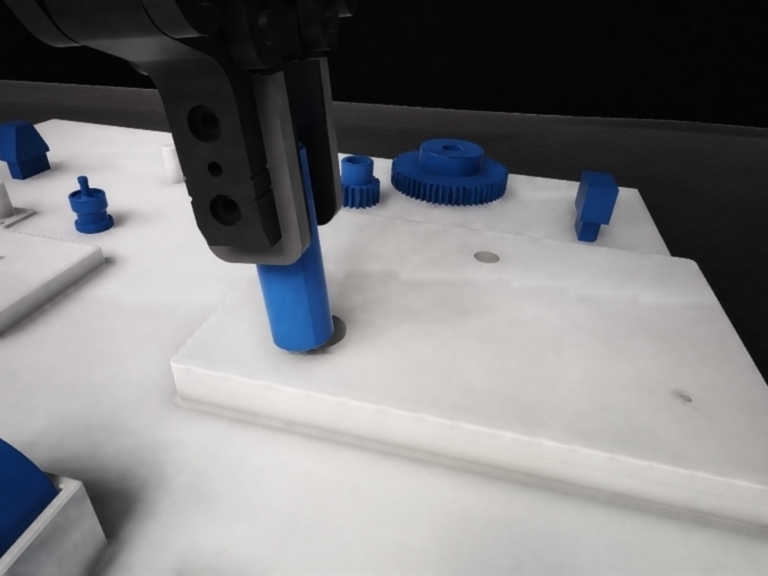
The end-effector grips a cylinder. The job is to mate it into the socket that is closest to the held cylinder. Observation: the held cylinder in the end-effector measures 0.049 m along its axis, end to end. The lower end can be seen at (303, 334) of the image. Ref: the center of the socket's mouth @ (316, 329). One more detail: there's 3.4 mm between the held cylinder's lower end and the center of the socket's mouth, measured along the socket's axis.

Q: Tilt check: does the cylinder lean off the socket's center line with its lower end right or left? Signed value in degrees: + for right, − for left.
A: 7
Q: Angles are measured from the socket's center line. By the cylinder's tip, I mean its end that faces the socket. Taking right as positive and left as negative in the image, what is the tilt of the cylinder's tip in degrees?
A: 7°
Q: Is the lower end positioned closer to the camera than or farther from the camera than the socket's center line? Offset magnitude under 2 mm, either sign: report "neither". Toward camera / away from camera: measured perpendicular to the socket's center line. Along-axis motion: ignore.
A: closer
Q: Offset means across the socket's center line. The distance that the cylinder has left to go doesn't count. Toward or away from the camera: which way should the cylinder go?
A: Away from the camera
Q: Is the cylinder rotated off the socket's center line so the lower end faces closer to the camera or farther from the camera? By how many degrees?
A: 4° closer
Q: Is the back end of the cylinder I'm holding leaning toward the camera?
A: No.
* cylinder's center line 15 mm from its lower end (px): (294, 284)
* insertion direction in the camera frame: [-0.04, 0.85, 0.53]
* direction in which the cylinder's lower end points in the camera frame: [0.08, 0.87, 0.48]
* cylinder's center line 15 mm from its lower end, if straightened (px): (301, 286)
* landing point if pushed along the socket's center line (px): (304, 344)
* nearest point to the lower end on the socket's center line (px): (316, 319)
